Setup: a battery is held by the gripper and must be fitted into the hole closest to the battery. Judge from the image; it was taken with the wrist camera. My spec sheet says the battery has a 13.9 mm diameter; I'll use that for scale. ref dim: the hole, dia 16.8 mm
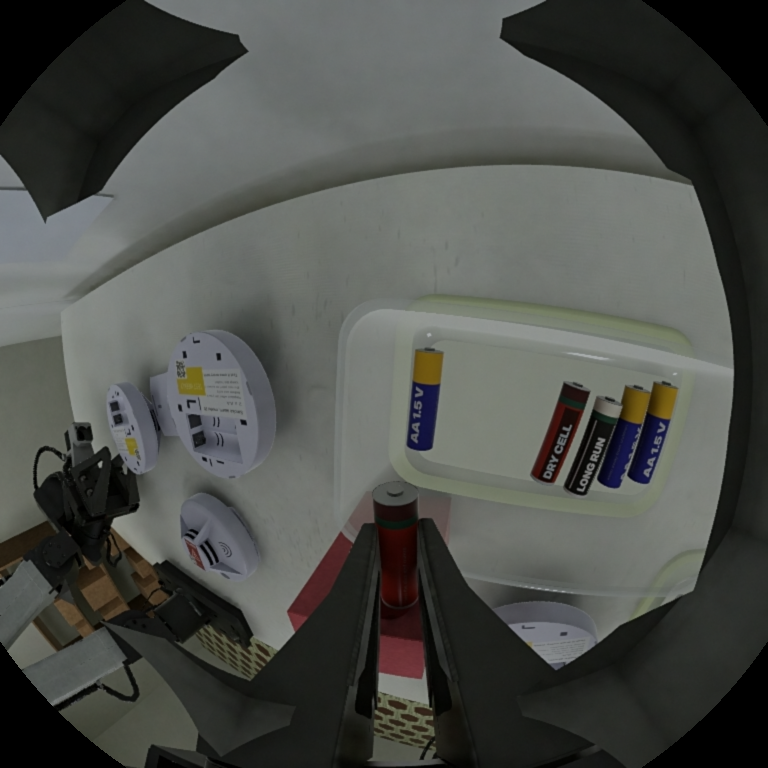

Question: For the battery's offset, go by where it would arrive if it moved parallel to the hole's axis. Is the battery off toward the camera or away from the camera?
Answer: away from the camera

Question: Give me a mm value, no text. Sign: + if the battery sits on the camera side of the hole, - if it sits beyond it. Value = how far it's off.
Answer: -2.7
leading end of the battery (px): (399, 595)
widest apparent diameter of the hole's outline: 45 px
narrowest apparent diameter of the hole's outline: 32 px
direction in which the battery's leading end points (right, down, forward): [0.05, 0.97, 0.22]
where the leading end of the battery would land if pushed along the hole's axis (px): (400, 597)
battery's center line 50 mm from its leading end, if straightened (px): (395, 487)
